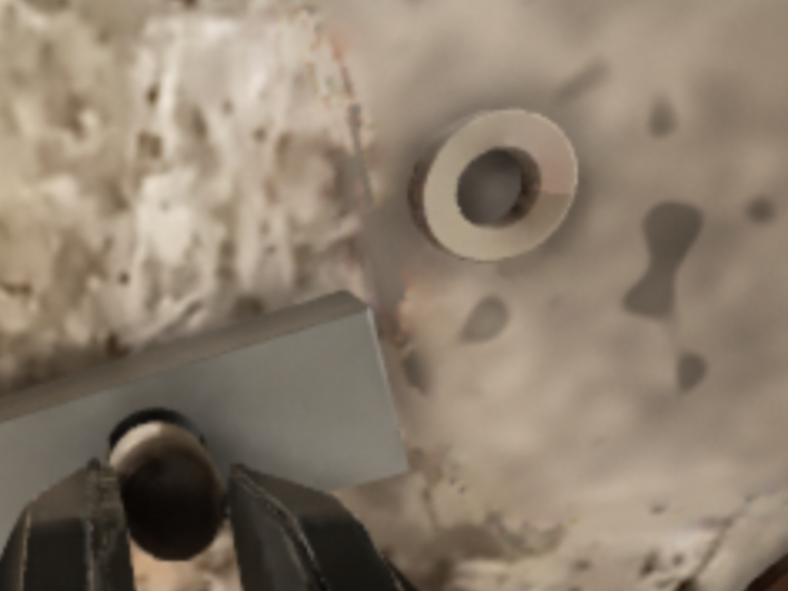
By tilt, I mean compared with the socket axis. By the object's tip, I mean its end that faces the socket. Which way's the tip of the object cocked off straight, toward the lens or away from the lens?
Away
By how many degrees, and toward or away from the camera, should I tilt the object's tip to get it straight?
10 degrees, toward the camera.
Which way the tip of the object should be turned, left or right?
It should be turned to the right.
